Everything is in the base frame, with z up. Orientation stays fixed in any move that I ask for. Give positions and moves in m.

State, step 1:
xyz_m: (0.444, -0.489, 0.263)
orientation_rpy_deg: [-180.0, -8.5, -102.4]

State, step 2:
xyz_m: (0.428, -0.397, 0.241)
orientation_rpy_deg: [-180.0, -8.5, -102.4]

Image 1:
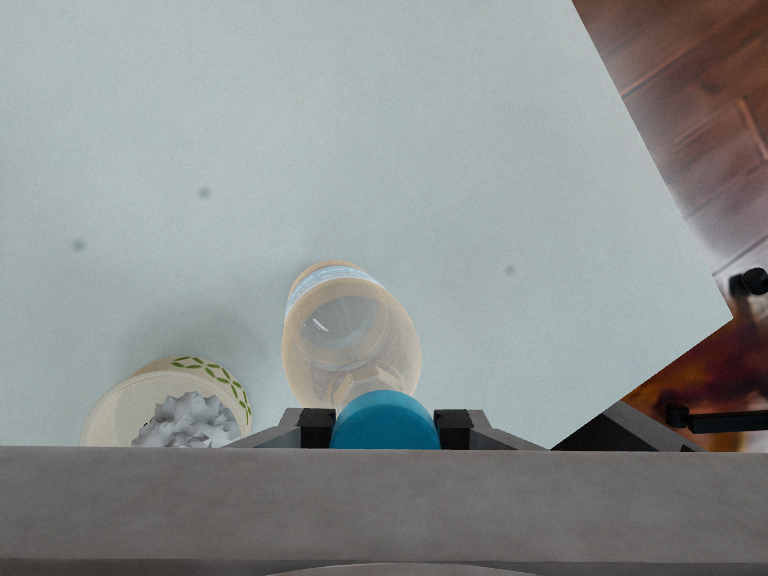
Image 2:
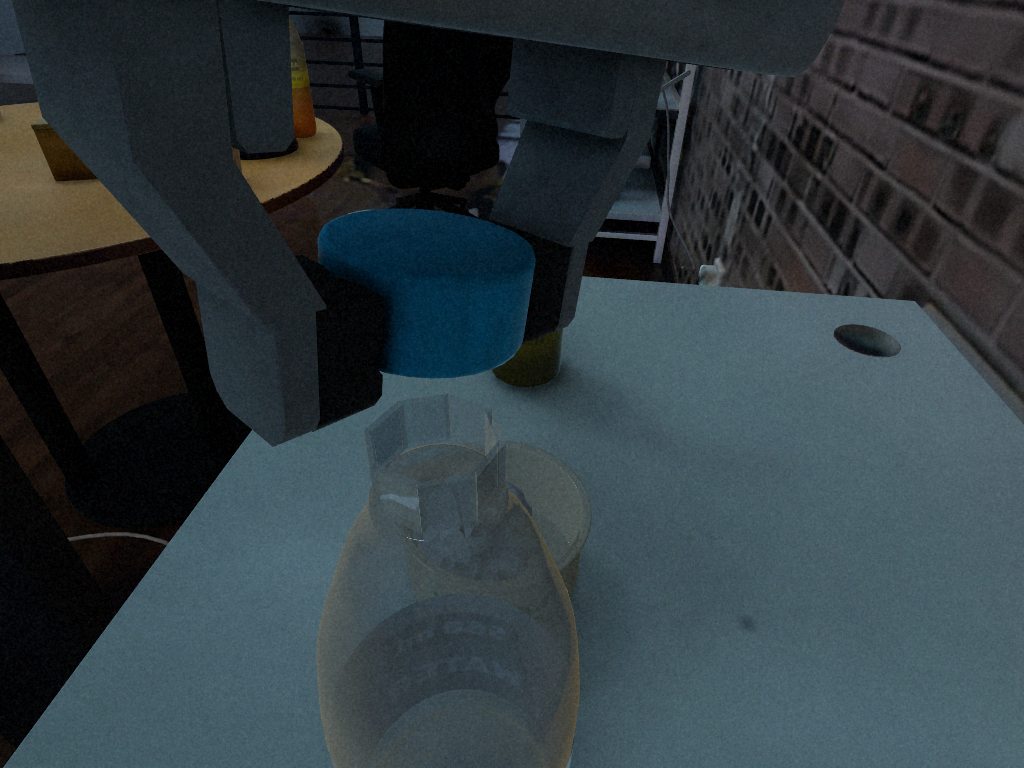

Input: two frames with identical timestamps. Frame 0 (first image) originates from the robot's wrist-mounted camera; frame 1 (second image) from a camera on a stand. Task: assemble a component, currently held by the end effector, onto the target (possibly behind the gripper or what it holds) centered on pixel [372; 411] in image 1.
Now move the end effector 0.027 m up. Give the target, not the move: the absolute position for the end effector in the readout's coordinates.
(0.428, -0.397, 0.268)
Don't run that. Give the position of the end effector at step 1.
(0.444, -0.489, 0.263)
